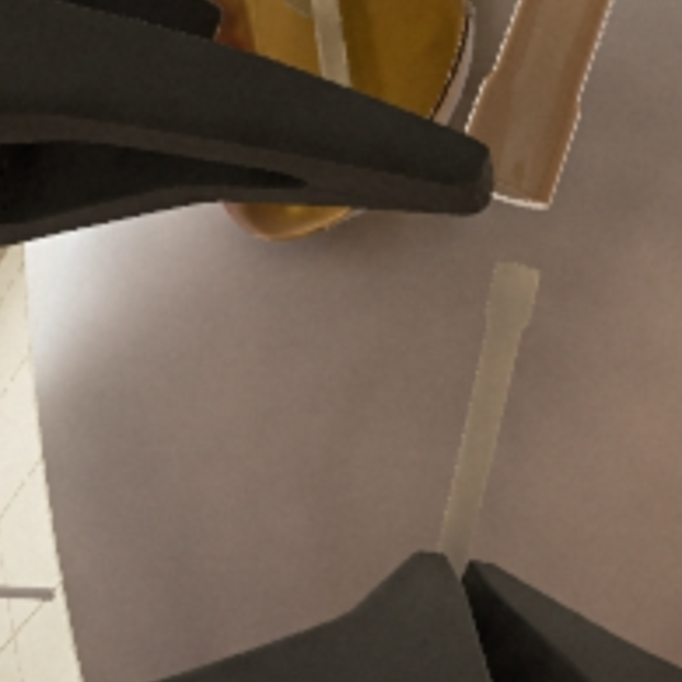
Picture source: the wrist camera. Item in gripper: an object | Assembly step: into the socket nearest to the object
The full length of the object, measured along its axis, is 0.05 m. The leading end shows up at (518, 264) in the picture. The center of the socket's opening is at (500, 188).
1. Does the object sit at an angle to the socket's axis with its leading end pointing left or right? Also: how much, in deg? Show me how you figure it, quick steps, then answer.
Leading end at (518, 264)
20 mm back along its center line: (471, 472)
If it were straight, that would be at (456, 472)
The difference has a component of 15.2 px right
At about 10.7 px/mm, that's 15.2 / 10.7 = 1.4 mm
Its rear end leans asin(1.4 / 20) = 4° that way, so its leading end points left
Final answer: left, 4°
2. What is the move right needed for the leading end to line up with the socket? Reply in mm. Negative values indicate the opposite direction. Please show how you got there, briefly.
Leading end at (518, 264), socket at (500, 188)
Gap along the axis ≈ 5.7 mm
Pushed straight in, it lands at (536, 204)
Its miss has a component of 39.5 px right
Scale that way ≈ 11.17 px/mm
Offset = 39.5 / 11.17 = 3.5 mm
Final answer: -3.5
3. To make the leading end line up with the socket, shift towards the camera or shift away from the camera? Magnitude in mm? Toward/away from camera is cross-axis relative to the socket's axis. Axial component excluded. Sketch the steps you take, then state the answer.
Leading end at (518, 264), socket at (500, 188)
Gap along the axis ≈ 5.7 mm
Pushed straight in, it lands at (536, 204)
Its miss has a component of 5.6 px away from the camera
Scale that way ≈ 1.75 px/mm
Offset = 5.6 / 1.75 = 3.2 mm
Final answer: towards, 3.2 mm
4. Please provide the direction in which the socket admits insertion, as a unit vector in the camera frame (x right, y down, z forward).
[0.29, -0.96, -0.05]
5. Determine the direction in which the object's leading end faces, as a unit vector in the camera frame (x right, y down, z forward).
[0.21, -0.97, -0.13]
